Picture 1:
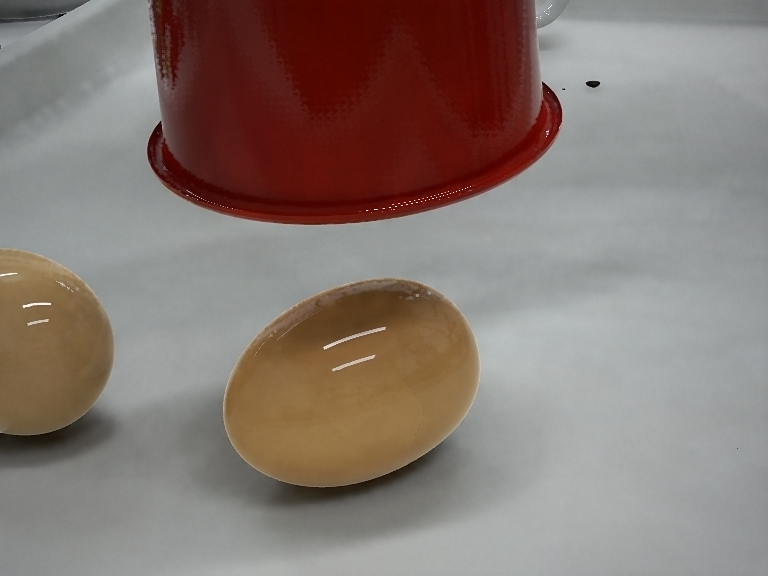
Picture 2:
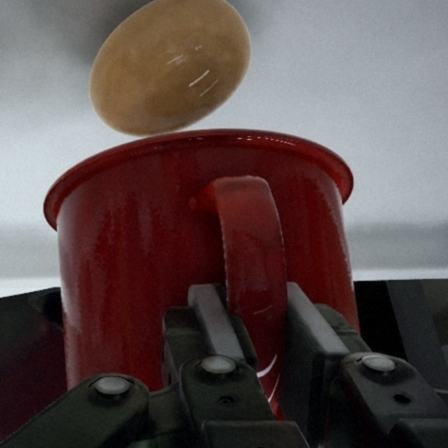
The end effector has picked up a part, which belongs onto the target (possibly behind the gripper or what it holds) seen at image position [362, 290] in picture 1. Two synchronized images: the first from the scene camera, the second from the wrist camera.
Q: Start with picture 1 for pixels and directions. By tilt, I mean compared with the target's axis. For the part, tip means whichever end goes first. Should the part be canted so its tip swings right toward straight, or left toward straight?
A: Left
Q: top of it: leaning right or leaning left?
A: left
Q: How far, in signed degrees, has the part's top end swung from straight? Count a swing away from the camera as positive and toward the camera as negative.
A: -7°
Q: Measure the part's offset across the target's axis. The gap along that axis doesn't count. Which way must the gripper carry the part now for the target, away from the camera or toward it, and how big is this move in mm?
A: Toward the camera, 4.1 mm.
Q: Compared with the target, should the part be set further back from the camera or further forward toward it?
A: Further forward
